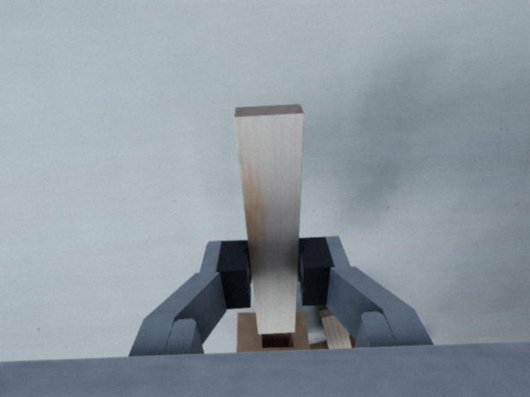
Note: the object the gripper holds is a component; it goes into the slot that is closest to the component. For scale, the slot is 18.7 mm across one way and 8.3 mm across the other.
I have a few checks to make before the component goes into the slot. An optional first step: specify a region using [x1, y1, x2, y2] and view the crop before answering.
[160, 207, 350, 397]
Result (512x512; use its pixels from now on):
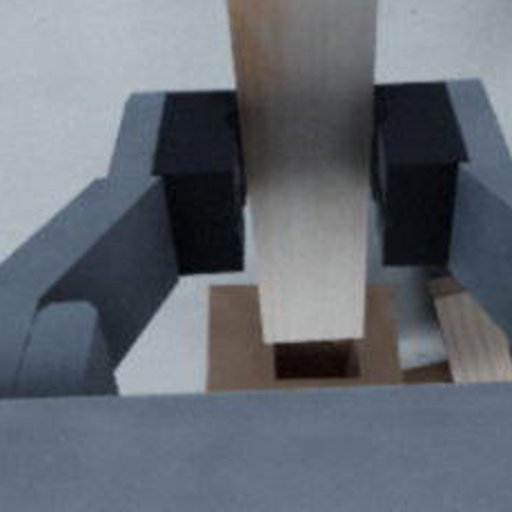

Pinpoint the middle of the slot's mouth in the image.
(316, 358)

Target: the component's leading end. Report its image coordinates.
(312, 321)

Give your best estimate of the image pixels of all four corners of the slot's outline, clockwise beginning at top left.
(273, 339), (356, 337), (360, 377), (275, 379)

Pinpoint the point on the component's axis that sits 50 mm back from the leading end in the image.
(307, 134)

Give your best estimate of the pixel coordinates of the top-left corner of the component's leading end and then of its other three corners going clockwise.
(263, 305), (358, 300), (363, 338), (264, 344)

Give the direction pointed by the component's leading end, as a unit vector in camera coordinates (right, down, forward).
[0.04, 0.80, 0.60]

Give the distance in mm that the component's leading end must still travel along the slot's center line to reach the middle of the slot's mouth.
37 mm

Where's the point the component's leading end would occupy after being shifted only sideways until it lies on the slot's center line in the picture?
(336, 290)

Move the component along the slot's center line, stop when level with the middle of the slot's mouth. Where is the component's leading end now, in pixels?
(295, 385)

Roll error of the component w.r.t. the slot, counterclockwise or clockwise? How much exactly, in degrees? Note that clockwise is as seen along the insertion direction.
0°

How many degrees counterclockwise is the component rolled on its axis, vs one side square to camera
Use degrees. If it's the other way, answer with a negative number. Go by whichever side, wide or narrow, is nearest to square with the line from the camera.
2

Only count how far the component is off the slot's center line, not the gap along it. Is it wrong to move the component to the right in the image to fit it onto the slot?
No

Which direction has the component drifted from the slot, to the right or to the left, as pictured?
It has drifted to the left.

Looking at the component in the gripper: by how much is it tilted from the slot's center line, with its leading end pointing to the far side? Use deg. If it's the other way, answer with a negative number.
-6

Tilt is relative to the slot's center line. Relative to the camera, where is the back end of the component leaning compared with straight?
Away from the camera

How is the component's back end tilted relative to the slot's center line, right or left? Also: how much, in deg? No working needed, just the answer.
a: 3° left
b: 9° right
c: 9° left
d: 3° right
c

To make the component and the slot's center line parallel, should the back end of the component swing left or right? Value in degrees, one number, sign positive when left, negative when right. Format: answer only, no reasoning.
-9

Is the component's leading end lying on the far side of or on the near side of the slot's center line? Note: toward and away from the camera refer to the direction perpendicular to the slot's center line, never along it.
Near side

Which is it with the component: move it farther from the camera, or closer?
Move it farther from the camera, 7 mm.
